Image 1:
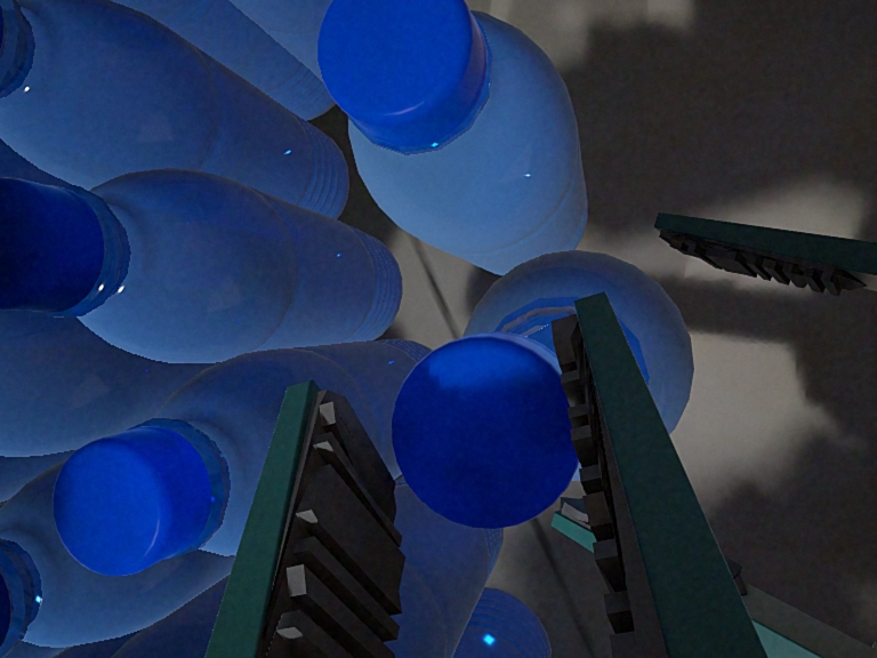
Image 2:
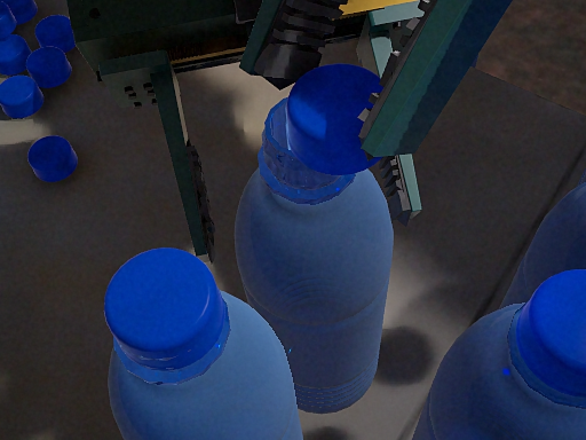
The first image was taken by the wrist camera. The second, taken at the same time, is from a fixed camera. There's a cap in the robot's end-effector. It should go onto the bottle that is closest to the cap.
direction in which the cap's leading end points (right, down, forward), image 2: [0.06, 0.53, 0.84]
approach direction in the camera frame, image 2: [0.06, 0.53, 0.85]
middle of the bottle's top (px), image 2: [306, 124]
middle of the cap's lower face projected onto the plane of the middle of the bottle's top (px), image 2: [339, 137]
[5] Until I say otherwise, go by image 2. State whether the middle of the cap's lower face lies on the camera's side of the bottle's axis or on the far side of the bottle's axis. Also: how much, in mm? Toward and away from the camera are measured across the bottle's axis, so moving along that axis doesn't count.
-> camera's side, 5.3 mm
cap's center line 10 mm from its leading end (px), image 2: [339, 109]
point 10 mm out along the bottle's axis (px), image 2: [304, 100]
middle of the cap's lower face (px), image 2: [339, 133]
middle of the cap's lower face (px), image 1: [496, 420]
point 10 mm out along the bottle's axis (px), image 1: [549, 394]
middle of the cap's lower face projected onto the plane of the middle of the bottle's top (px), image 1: [498, 418]
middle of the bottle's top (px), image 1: [554, 387]
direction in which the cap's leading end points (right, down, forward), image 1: [0.25, -0.01, 0.97]
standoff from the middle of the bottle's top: 1.9 mm
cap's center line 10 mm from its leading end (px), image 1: [485, 430]
